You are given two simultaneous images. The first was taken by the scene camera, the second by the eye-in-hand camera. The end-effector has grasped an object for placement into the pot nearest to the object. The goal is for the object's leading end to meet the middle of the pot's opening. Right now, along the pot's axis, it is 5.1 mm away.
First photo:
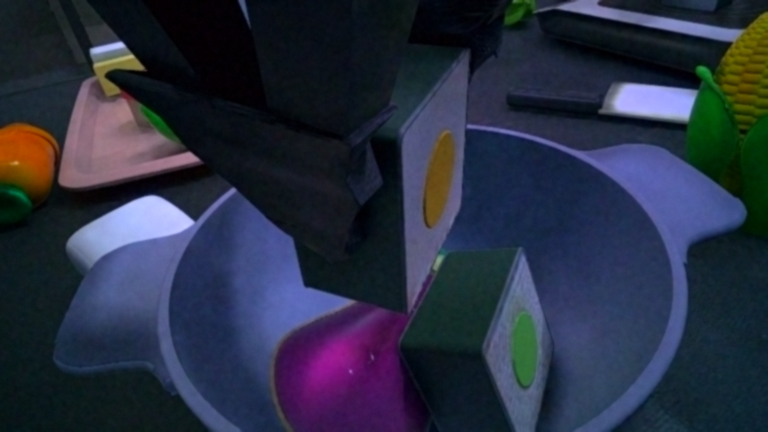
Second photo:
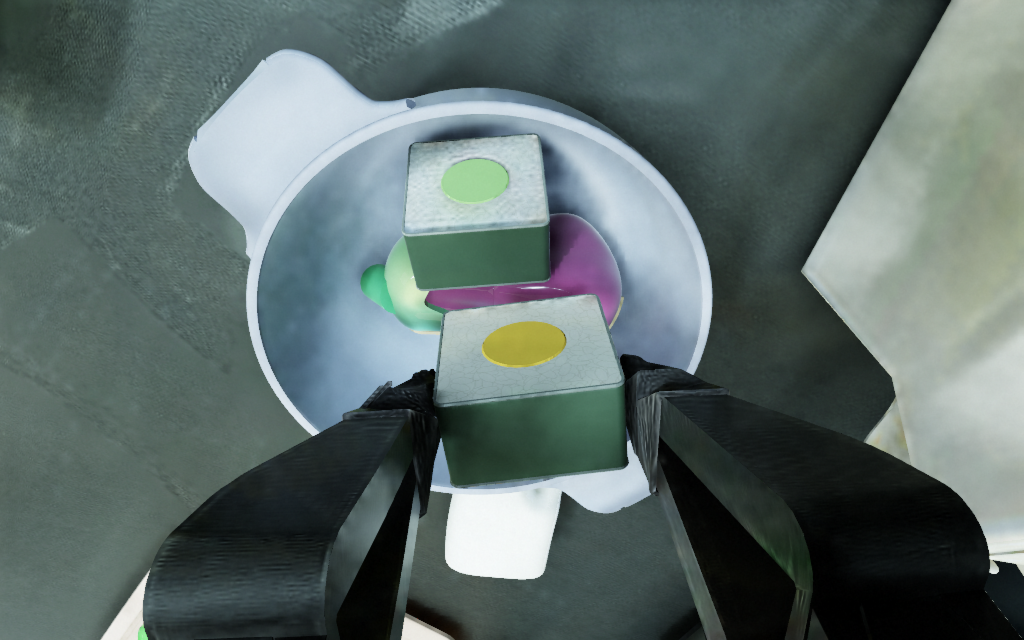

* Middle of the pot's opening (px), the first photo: (407, 234)
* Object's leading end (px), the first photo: (390, 244)
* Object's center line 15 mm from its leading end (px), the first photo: (387, 188)
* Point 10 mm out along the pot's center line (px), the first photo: (404, 200)
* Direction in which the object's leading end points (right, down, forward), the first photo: [0.06, 0.79, 0.61]
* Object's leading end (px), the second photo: (524, 339)
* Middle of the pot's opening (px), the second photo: (483, 333)
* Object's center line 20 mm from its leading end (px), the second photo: (529, 386)
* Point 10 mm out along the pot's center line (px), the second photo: (483, 356)
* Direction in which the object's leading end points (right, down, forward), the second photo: [-0.04, -0.49, 0.87]
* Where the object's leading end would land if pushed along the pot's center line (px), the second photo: (523, 328)
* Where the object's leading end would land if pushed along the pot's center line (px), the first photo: (393, 262)

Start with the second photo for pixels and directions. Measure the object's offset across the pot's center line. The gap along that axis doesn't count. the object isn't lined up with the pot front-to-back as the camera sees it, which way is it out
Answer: forward, toward the camera

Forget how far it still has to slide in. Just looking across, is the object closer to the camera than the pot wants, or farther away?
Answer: closer

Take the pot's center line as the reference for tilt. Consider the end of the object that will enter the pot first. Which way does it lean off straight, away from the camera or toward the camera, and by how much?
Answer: Away from the camera, 3°

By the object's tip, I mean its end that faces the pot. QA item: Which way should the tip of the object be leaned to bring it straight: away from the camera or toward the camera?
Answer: The tip should be leaned 3° toward the camera.

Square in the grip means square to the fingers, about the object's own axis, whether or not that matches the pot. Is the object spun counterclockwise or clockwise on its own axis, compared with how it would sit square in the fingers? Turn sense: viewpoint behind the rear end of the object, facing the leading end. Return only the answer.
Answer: Counterclockwise

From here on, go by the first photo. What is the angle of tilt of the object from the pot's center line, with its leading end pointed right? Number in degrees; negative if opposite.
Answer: -3

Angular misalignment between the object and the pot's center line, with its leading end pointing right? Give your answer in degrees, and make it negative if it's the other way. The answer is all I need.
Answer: -3
